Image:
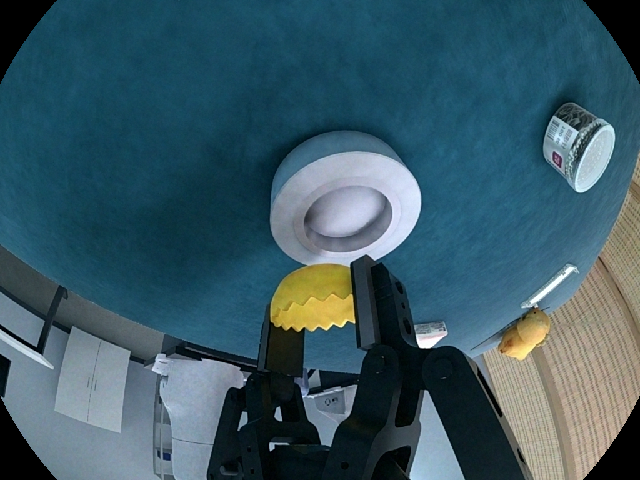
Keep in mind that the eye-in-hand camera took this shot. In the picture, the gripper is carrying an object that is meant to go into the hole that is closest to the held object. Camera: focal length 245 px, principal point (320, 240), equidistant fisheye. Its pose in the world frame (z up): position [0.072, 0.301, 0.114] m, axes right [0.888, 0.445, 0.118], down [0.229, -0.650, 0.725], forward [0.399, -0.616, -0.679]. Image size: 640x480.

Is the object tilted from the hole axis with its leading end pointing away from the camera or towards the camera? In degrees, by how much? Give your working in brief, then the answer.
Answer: If it were straight, the object would be seen about 56° from end-on
It's seen about 64° from end-on
Its tail end leans 64 - 56 = 8° away from the camera, so its leading end points towards the camera
=> Towards, 8°
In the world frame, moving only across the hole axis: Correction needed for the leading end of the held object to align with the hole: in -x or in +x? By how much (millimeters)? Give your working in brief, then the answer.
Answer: Move right ≈ 20.2 mm, along [0.80, 0.60, 0.00]
Move away from the camera ≈ -7.8 mm, along [0.60, -0.80, 0.00]
x: 20.2 × 0.8 + -7.8 × 0.6 = 11.5 mm
=> +x, 11.5 mm
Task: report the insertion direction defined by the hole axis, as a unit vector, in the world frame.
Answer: [0.00, 0.00, -1.00]
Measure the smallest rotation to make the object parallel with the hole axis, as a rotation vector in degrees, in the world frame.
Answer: [-7, -5, 0]
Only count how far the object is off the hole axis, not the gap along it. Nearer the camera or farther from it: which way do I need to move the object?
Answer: Nearer the camera.
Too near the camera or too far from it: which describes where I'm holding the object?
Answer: Too far from it.
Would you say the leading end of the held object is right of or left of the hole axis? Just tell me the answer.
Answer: Left
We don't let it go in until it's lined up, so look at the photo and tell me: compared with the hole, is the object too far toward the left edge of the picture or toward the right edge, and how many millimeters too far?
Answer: Toward the left edge, 20.2 mm
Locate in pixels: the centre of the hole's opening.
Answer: (349, 222)
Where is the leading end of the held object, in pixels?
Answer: (318, 277)
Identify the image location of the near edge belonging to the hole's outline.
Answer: (344, 186)
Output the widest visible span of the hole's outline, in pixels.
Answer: 90 px
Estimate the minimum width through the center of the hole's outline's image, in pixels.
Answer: 65 px
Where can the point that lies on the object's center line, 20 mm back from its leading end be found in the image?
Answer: (325, 317)
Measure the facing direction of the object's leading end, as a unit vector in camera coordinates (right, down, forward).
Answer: [-0.14, -0.81, 0.56]
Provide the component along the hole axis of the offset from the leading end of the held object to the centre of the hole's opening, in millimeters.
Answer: 23.5 mm
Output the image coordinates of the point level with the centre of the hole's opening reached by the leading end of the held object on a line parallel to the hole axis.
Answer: (313, 241)
